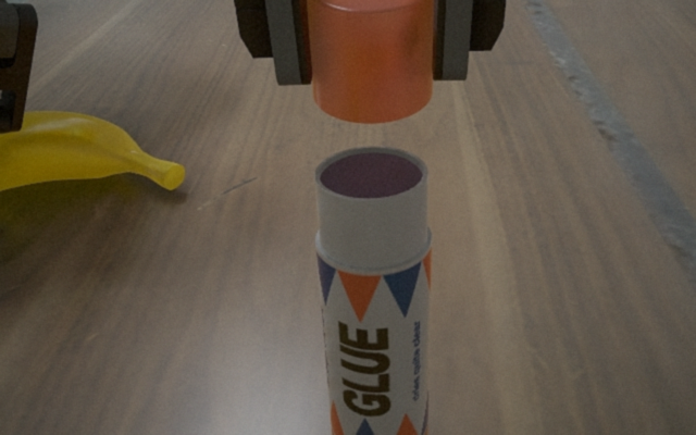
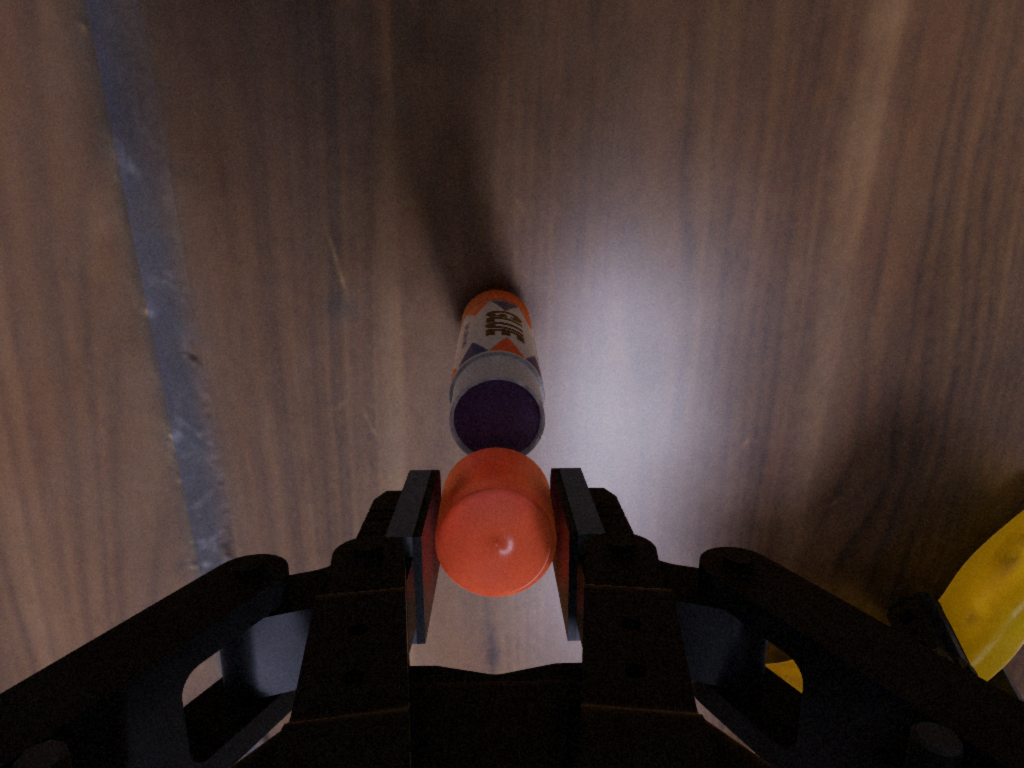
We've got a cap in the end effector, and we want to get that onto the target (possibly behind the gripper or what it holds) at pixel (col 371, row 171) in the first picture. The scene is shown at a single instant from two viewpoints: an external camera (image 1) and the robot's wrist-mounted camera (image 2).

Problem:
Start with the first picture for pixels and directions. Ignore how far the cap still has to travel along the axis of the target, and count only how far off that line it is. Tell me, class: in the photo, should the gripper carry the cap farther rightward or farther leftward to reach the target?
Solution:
It should carry it farther leftward.
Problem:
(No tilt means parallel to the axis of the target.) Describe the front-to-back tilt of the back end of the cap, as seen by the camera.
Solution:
Leaning toward the camera
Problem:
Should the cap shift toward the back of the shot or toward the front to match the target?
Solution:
Toward the front
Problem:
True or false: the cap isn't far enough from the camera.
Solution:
False
